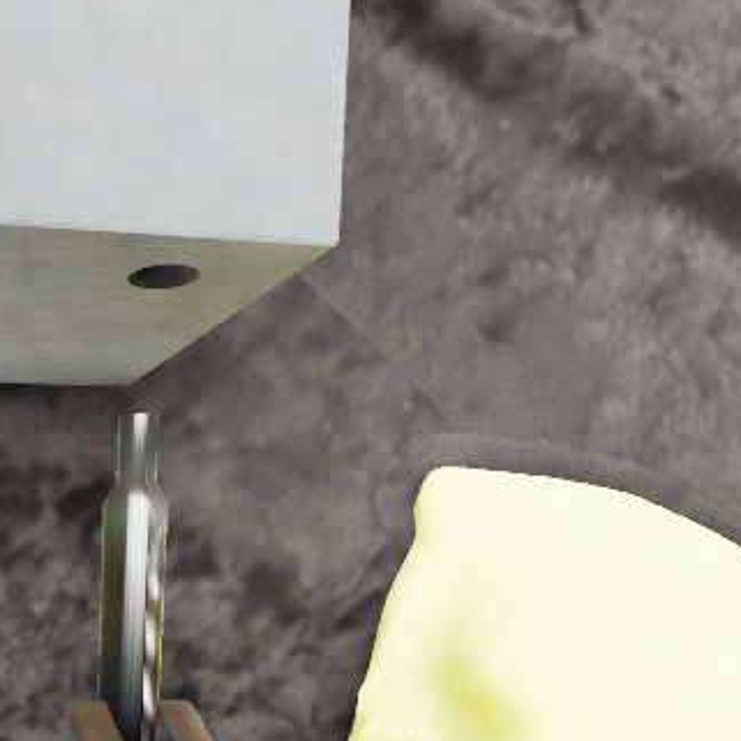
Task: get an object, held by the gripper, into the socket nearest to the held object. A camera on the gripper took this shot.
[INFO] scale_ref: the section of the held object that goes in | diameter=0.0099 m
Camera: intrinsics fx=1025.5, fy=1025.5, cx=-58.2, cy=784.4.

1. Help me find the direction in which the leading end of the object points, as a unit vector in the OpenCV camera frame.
[0.00, -0.98, -0.22]

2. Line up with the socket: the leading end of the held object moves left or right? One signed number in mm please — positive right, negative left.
3

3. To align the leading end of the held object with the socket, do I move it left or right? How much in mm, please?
right, 3 mm

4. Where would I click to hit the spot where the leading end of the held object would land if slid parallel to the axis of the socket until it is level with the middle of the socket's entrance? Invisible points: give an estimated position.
(141, 283)

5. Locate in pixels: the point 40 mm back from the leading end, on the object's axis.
(128, 673)

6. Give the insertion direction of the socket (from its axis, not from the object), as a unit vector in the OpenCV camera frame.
[-0.01, -0.99, -0.14]

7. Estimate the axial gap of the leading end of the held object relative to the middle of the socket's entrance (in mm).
19 mm

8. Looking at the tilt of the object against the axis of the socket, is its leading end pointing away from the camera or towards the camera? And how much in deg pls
towards, 4 deg

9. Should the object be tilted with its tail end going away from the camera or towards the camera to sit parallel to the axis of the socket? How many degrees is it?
towards, 4 deg

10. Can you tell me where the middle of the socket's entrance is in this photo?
(163, 277)

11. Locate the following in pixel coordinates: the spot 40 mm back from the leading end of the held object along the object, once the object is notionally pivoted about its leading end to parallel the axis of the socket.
(133, 674)

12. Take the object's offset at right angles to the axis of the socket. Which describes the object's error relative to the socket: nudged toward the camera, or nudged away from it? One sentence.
It's nudged away from the camera.

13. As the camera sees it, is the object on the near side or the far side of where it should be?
the far side

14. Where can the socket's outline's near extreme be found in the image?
(164, 264)

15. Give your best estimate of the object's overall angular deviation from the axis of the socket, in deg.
4 deg
